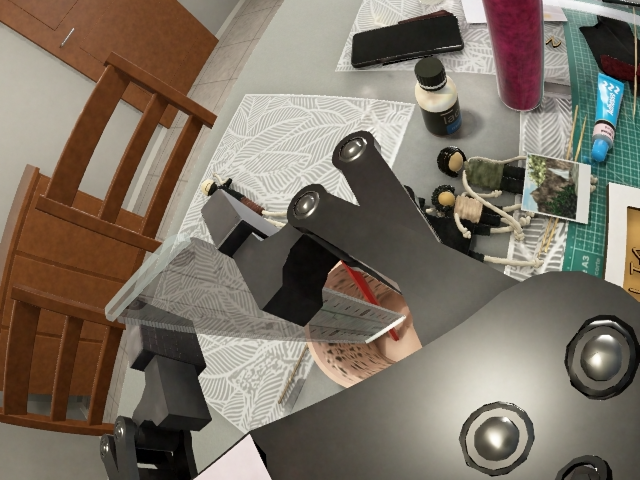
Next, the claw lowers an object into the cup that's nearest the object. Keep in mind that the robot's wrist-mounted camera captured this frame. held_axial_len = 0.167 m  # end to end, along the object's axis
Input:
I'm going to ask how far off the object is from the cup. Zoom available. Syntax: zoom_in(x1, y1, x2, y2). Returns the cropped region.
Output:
zoom_in(250, 120, 570, 440)
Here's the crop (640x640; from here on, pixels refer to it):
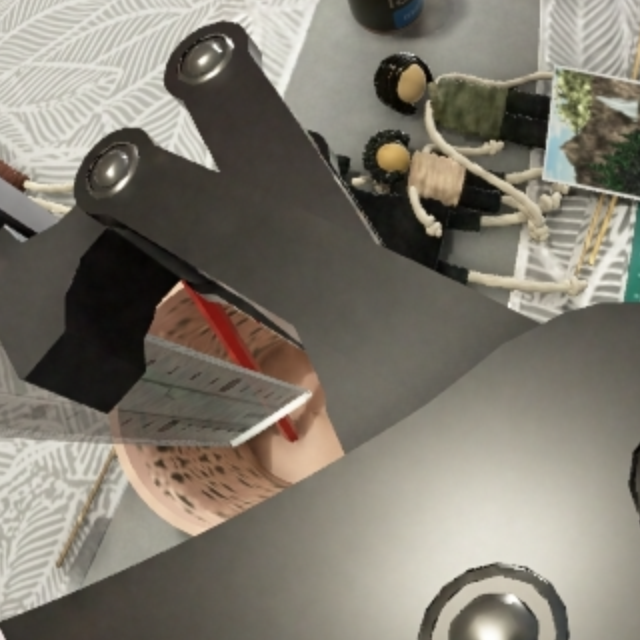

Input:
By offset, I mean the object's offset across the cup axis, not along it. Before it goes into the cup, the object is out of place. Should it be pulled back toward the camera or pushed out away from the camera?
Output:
Pushed out

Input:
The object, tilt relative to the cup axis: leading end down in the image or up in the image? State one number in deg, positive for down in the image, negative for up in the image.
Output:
1

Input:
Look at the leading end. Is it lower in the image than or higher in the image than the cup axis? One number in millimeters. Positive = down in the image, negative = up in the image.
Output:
4.7

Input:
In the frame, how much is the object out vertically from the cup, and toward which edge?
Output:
4.7 mm, toward the bottom edge
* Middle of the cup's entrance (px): [236, 400]
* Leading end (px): [273, 419]
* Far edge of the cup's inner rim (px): [118, 384]
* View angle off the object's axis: 16°
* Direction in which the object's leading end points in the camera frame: [0.46, 0.29, 0.84]
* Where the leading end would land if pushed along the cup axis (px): [274, 419]
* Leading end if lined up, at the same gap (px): [235, 400]
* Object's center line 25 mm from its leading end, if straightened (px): [249, 417]
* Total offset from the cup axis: 14.1 mm
